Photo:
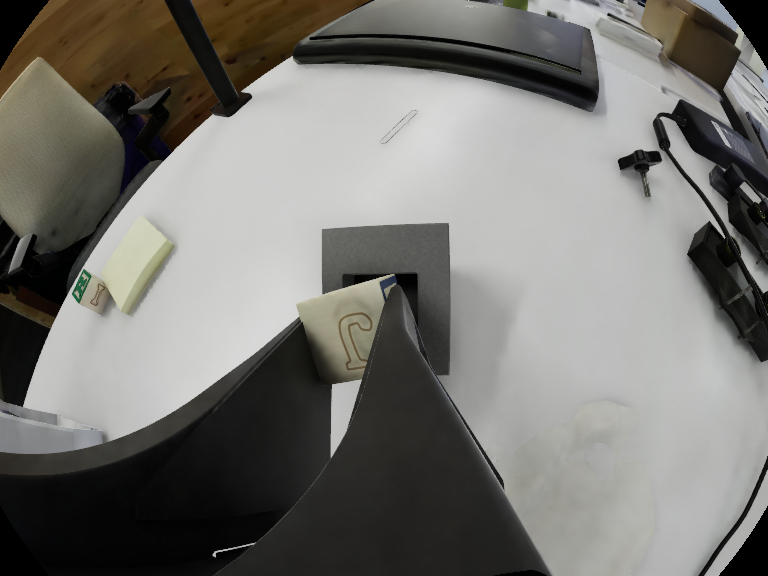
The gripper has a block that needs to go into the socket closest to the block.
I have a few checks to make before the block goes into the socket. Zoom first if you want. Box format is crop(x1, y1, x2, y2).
crop(300, 220, 440, 360)
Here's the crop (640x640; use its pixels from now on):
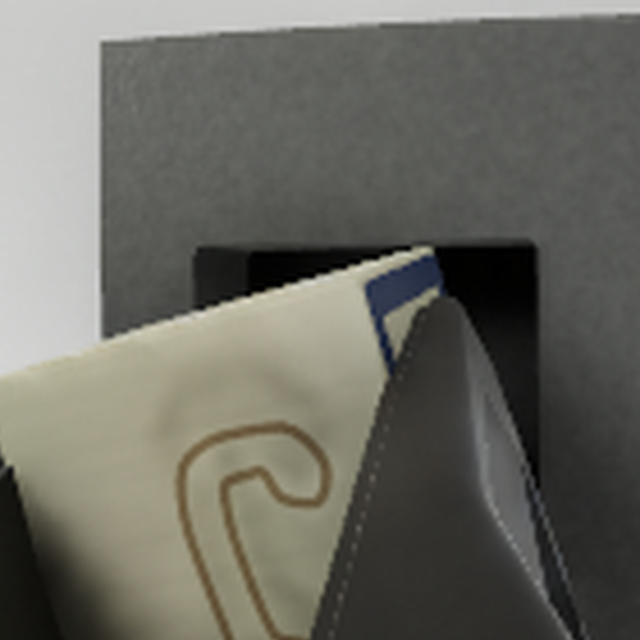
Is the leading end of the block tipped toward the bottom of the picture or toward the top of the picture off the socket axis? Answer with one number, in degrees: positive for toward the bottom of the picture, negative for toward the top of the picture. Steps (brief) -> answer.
Leading end at (322, 448)
20 mm back along its center line: (257, 504)
If it were straight, that would be at (260, 478)
The difference has a component of 25.4 px toward the bottom of the picture
At about 13.39 px/mm, that's 25.4 / 13.39 = 1.9 mm
Its rear end leans asin(1.9 / 20) = 5° that way, so its leading end points toward the top of the picture
So: -5
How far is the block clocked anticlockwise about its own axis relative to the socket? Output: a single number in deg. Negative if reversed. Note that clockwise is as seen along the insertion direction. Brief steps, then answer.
Across its leading end, its midline runs from (275, 289) to (369, 602)
Matched to the socket, that would run from (316, 283) to (329, 605)
So it's rolled about 15° anticlockwise
So: 15
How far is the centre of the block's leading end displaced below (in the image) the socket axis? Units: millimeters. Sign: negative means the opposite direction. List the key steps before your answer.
Leading end at (322, 448), socket at (363, 417)
Gap along the axis ≈ 2.9 mm
Pushed straight in, it lands at (330, 444)
Its miss has a component of 27.5 px toward the bottom of the picture
Scale that way ≈ 11.14 px/mm
Offset = 27.5 / 11.14 = 2.5 mm
So: 2.5
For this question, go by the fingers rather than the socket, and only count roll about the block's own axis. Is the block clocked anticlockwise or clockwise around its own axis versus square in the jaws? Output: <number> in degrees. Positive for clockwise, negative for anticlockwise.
-2
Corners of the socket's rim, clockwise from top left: (193, 245), (537, 238), (539, 593), (200, 583)
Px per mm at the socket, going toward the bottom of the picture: 11.2
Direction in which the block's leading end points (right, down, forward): [0.20, -0.11, 0.97]
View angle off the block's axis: 19 deg
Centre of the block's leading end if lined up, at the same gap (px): (356, 420)
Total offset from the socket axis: 3.9 mm
